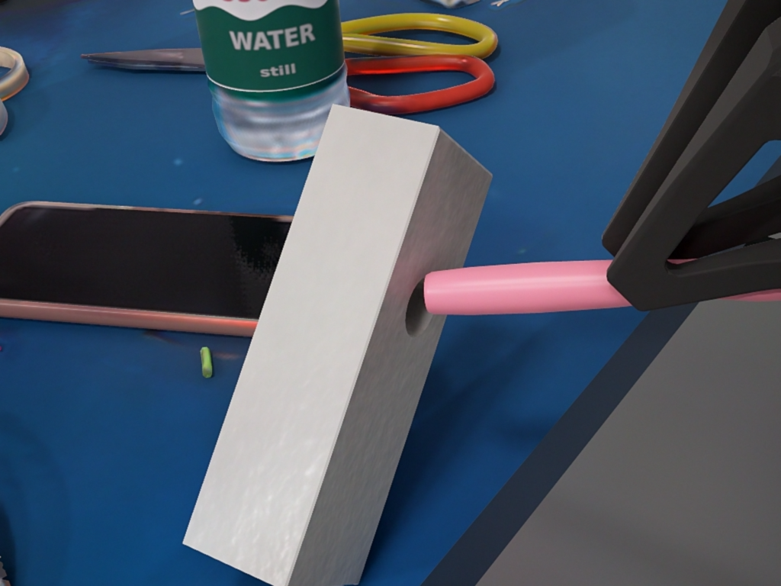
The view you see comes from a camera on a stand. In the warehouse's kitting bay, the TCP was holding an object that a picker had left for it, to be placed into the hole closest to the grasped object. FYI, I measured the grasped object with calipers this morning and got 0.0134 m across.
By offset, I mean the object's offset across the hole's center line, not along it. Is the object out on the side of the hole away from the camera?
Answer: No
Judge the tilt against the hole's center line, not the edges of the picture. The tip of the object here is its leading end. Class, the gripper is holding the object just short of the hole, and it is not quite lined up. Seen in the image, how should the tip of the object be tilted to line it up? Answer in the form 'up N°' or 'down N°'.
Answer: up 19°
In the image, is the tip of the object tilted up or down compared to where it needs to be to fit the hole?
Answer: down
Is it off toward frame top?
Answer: Yes
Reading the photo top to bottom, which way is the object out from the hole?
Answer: Toward the top
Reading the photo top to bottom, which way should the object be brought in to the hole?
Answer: Toward the bottom
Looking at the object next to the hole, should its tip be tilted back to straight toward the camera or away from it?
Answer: Its tip should be tilted back away from the camera.
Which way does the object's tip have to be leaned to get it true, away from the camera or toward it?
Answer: Away
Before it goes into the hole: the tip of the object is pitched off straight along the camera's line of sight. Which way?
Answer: Toward the lens
